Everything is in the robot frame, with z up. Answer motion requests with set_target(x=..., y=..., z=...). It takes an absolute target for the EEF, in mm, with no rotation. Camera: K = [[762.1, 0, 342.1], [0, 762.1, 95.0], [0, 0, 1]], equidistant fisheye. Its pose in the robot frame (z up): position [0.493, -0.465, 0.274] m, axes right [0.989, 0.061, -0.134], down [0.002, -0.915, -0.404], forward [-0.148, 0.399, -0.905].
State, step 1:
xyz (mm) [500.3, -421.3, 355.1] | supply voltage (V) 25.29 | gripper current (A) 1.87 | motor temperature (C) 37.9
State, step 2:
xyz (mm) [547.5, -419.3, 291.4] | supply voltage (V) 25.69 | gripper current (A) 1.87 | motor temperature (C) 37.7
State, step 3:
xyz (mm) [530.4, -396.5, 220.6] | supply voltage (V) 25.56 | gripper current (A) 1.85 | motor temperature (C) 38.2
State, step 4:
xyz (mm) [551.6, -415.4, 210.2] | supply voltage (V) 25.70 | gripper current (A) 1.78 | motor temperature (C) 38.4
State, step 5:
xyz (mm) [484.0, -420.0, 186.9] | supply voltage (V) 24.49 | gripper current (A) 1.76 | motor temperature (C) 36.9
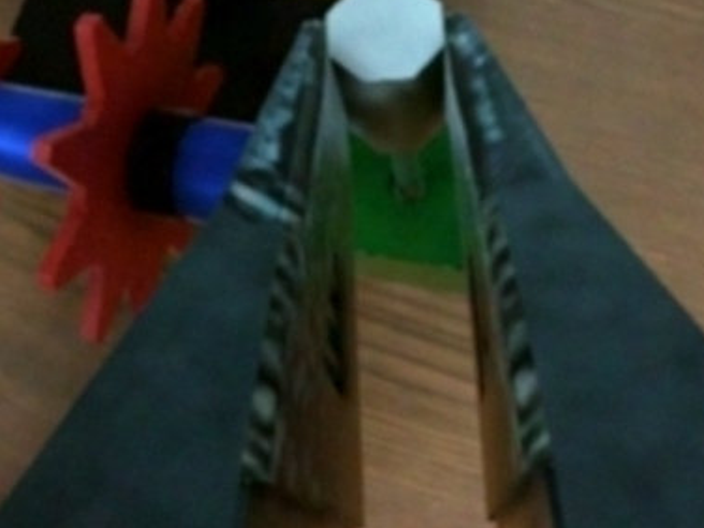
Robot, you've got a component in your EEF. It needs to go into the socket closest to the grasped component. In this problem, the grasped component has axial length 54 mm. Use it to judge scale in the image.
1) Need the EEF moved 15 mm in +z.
set_target(x=484.0, y=-420.0, z=201.9)

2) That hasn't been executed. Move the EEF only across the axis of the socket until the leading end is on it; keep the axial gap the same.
set_target(x=483.9, y=-419.7, z=186.9)

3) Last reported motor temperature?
36.9 C
